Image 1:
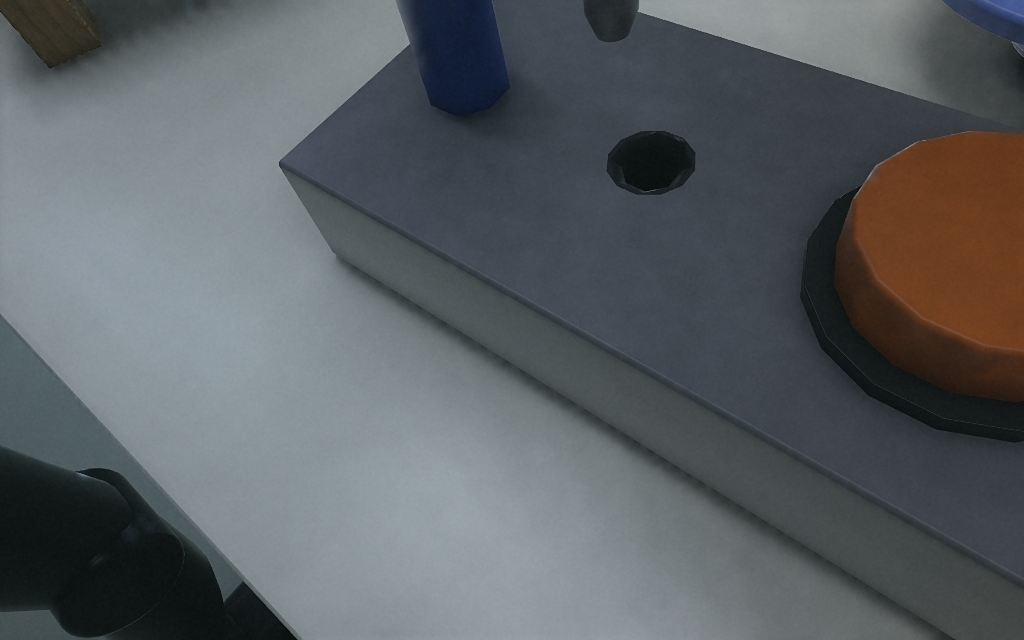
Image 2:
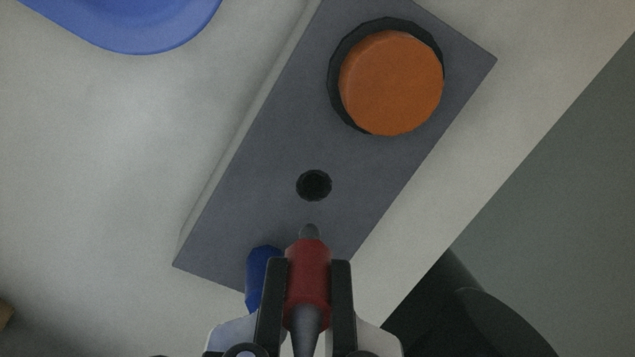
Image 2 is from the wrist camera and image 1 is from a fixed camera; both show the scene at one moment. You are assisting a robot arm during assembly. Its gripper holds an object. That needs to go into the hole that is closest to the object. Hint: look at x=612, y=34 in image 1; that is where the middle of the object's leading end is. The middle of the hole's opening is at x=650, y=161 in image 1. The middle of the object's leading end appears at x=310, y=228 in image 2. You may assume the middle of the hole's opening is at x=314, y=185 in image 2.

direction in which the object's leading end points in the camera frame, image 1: [0.16, 0.63, 0.76]
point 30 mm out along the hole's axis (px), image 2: x=322, y=225
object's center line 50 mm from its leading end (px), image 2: x=305, y=326
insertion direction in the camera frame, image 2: [-0.11, -0.46, 0.88]
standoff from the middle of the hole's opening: 23.1 mm
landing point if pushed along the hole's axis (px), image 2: x=304, y=198
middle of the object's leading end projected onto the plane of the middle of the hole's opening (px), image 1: x=619, y=146
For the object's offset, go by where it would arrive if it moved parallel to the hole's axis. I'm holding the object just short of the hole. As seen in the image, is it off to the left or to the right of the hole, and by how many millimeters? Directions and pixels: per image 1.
To the left, 5.4 mm
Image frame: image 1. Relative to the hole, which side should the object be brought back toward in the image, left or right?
Right
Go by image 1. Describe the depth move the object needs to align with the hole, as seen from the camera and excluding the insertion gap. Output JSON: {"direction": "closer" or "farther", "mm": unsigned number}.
{"direction": "closer", "mm": 4.2}
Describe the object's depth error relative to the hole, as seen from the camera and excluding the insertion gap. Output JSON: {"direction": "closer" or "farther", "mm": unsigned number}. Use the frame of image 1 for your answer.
{"direction": "farther", "mm": 4.2}
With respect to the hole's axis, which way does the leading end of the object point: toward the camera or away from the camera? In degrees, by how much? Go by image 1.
toward, 7°
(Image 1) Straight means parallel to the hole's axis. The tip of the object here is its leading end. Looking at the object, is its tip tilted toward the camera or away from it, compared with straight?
toward
